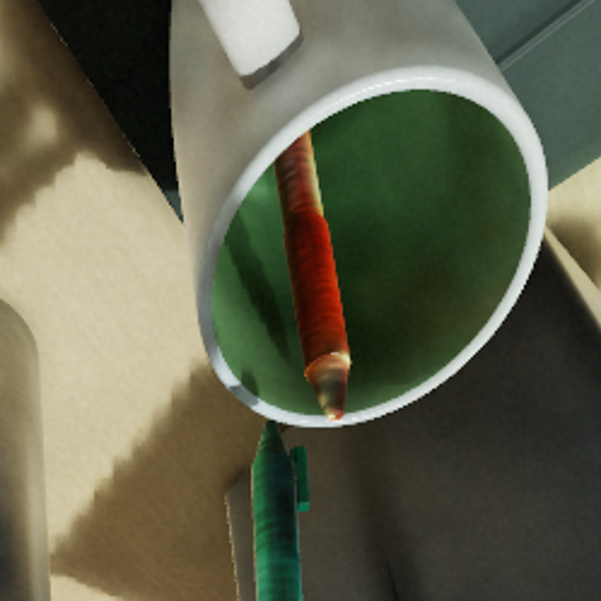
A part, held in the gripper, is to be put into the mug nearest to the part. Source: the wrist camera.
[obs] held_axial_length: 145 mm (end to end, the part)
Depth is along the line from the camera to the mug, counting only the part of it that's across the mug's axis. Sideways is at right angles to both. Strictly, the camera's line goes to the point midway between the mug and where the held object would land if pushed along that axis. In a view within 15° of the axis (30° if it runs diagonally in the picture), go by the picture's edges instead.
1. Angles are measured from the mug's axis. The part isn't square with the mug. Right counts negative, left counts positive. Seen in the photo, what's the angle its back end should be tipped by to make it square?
-8.4°
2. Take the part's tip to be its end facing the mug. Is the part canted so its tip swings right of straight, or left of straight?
Right
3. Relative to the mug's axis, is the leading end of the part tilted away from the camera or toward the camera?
toward
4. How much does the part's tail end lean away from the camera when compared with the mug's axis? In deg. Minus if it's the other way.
8.4
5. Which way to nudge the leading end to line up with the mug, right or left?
right
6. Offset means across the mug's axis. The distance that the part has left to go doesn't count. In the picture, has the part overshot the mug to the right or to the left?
It has overshot to the left.
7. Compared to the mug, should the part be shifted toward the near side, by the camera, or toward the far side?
Toward the near side, 15.3 mm.
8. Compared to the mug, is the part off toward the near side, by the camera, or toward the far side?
Toward the far side, 15.3 mm.
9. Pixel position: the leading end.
(270, 423)
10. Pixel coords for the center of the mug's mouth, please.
(365, 287)
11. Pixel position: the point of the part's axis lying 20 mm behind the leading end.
(273, 486)
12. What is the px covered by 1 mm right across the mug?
4.4
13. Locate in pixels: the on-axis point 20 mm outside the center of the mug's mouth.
(382, 338)
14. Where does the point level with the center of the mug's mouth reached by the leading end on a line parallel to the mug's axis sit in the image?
(262, 387)
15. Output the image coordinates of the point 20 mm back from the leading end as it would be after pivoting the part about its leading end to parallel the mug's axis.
(281, 476)
